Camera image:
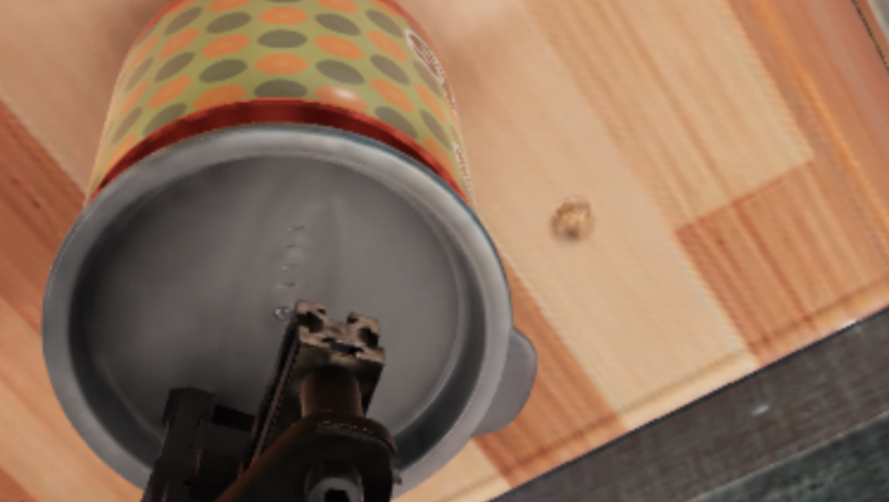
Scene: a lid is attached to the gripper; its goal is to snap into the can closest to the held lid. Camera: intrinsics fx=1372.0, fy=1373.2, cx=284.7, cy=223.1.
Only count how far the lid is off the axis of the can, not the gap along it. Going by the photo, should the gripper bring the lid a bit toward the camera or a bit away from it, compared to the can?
A bit away from the camera, 2.9 mm.
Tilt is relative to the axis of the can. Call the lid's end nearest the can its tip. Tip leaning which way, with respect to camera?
Away from the camera.
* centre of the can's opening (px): (279, 284)
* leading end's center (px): (277, 318)
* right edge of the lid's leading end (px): (469, 321)
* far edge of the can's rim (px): (274, 439)
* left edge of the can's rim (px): (78, 278)
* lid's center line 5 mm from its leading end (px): (277, 336)
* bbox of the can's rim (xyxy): [80, 107, 480, 437]
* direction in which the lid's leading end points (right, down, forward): [-0.01, -0.47, 0.88]
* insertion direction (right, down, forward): [0.01, -0.52, 0.85]
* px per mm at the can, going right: 6.5
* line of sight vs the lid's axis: 32°
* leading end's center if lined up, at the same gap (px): (277, 334)
